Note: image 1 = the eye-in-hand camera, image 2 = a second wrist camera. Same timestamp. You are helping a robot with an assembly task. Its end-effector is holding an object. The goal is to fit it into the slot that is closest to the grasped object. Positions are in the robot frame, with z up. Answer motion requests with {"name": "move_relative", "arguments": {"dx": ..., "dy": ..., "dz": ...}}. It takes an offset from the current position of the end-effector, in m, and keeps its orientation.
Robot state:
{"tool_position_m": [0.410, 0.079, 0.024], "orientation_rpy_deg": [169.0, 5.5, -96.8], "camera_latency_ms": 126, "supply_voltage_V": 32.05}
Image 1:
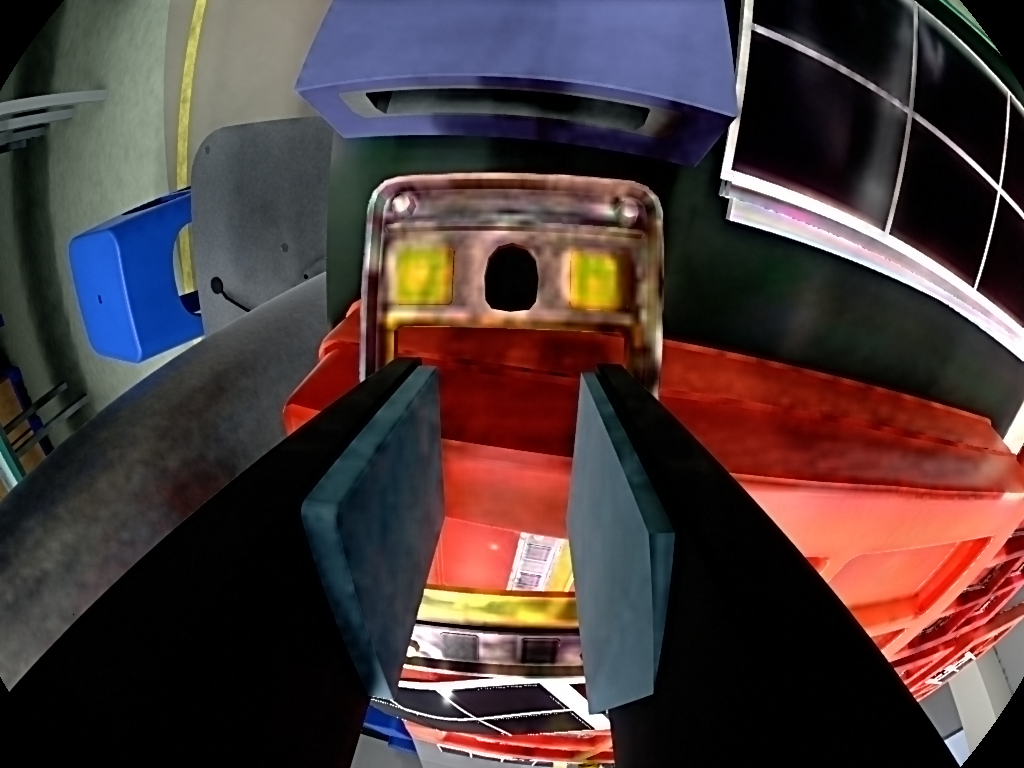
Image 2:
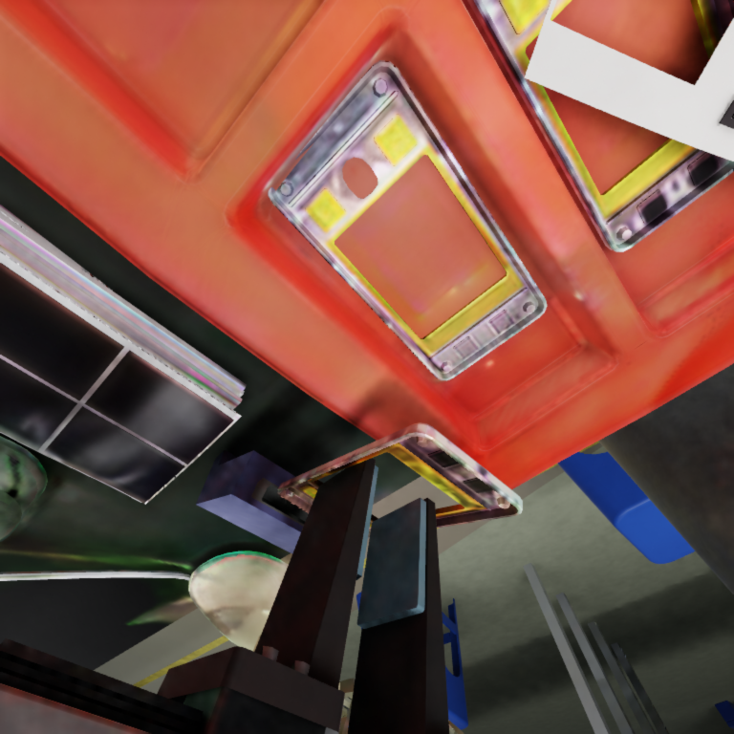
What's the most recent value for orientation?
[169.0, 5.5, -96.8]
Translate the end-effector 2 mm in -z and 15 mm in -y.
{"name": "move_relative", "arguments": {"dx": 0.000, "dy": -0.015, "dz": -0.002}}
